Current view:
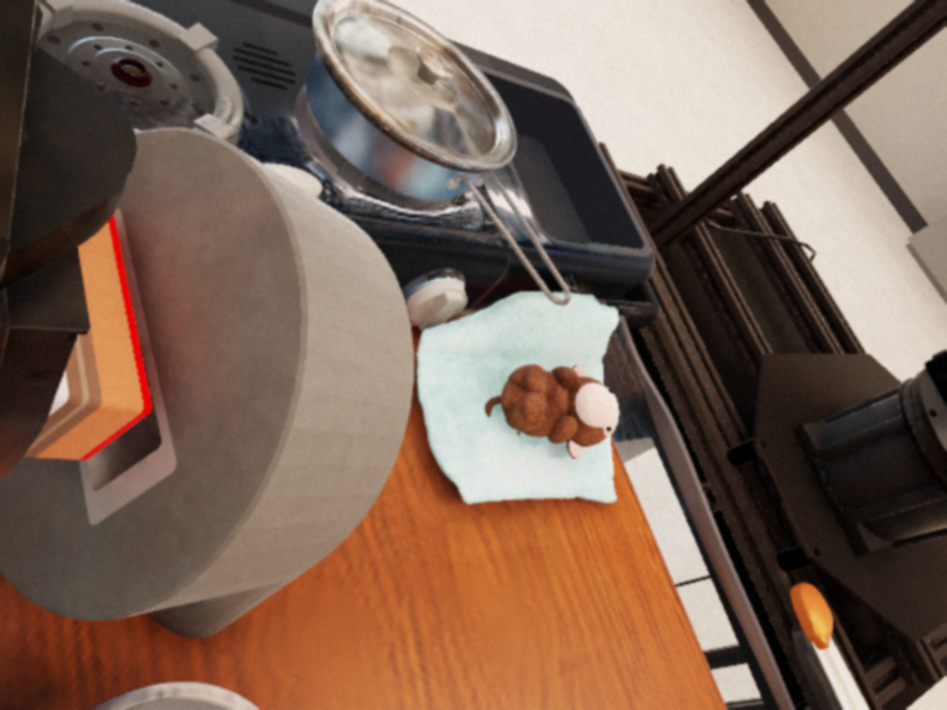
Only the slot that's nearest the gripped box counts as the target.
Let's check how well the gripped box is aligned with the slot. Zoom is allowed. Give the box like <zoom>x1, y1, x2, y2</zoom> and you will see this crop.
<zoom>0, 60, 580, 640</zoom>
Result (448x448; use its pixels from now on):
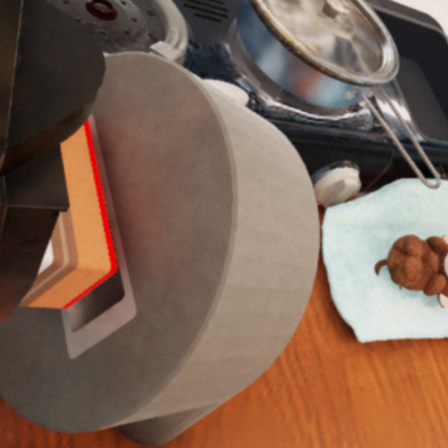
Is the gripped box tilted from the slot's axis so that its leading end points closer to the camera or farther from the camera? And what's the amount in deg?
1 degree closer
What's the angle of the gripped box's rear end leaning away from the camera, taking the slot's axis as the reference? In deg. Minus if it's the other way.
1
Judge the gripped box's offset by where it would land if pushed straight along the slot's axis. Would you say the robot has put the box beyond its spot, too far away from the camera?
No
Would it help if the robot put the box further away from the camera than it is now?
Yes
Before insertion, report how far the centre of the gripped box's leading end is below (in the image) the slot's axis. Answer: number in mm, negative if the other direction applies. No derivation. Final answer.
-5.7
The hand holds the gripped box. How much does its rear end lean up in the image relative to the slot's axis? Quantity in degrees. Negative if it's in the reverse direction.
1
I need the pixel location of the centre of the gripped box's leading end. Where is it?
(79, 206)
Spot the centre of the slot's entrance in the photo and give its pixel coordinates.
(81, 229)
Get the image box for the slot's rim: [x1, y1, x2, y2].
[43, 134, 126, 333]
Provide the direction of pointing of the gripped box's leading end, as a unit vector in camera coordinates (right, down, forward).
[0.41, 0.20, 0.89]
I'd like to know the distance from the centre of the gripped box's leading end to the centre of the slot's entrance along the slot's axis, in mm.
2.8
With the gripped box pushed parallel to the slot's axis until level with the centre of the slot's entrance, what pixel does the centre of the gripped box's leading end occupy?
(89, 209)
